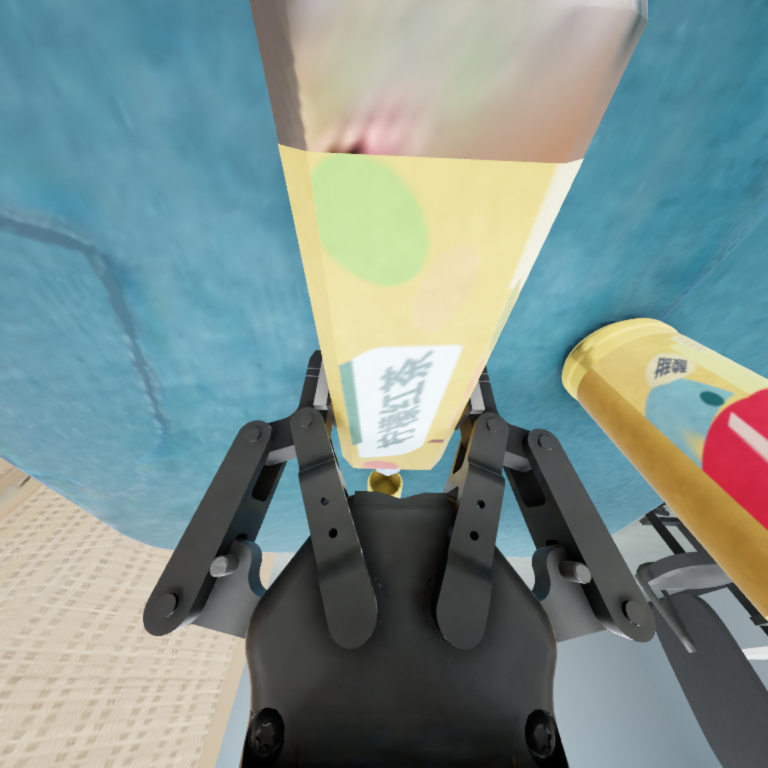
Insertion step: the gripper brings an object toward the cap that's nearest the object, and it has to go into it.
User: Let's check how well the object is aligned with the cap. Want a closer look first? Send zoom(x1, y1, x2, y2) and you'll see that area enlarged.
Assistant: zoom(290, 370, 440, 520)
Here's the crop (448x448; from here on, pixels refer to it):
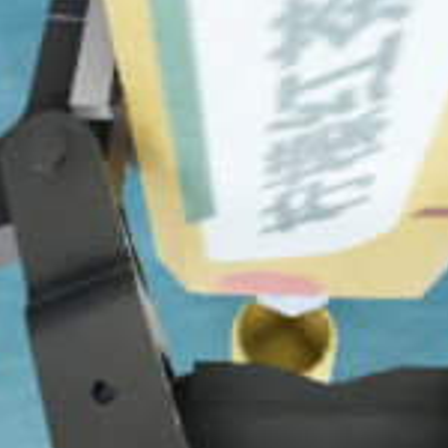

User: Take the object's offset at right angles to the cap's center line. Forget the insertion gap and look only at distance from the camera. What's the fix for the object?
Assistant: Move it toward the camera.

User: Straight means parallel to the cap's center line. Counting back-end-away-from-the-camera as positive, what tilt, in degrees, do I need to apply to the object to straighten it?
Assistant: 10.5 degrees

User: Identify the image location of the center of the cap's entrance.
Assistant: [284, 332]

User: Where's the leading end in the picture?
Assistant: [292, 271]

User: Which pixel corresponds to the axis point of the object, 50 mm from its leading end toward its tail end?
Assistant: [303, 172]

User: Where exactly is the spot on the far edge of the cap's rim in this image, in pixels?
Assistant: [288, 291]

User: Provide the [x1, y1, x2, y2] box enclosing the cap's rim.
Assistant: [239, 292, 329, 375]

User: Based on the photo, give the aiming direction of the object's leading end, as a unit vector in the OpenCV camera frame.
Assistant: [-0.03, 0.65, 0.76]

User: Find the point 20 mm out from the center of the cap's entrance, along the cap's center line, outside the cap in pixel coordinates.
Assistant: [287, 291]

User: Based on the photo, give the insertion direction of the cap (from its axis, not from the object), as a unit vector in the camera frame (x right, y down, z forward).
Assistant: [-0.05, 0.78, 0.63]

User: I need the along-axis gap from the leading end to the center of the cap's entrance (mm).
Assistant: 24.2 mm

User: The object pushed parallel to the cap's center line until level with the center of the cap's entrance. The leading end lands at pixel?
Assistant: [287, 321]
